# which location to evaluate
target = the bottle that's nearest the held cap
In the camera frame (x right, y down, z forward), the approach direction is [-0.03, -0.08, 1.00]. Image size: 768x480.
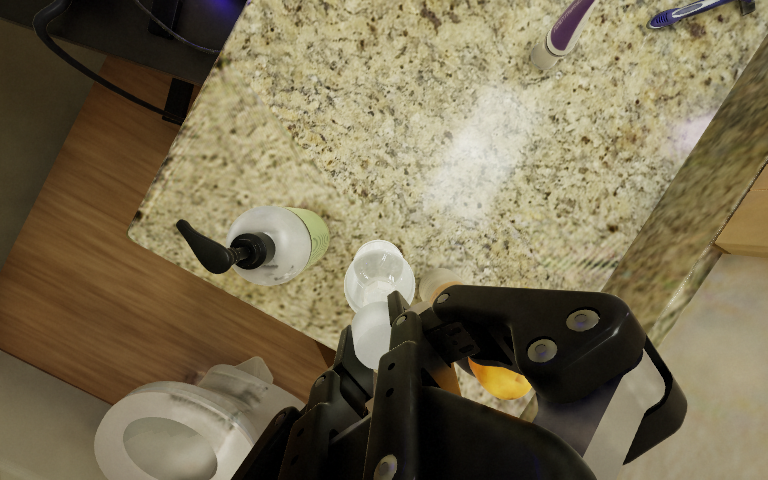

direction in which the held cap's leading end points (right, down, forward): [-0.18, -0.35, 0.92]

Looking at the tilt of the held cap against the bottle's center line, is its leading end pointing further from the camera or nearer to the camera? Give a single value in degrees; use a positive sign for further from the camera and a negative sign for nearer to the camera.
-16

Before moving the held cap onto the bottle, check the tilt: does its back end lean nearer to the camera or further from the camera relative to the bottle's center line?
further
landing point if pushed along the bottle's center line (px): [377, 304]
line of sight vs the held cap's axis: 39°
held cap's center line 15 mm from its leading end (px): [383, 343]
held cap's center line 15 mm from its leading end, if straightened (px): [378, 335]
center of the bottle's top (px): [380, 303]

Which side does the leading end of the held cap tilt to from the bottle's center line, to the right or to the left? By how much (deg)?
left, 8°

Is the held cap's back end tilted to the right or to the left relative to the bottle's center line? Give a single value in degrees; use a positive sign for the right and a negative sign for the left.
8
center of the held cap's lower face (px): [378, 323]
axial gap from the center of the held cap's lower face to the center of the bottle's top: 0.0337 m

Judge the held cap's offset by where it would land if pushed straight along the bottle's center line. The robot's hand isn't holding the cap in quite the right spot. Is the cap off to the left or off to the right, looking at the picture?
It's off to the left.

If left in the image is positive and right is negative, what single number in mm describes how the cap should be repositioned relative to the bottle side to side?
-2.0 mm
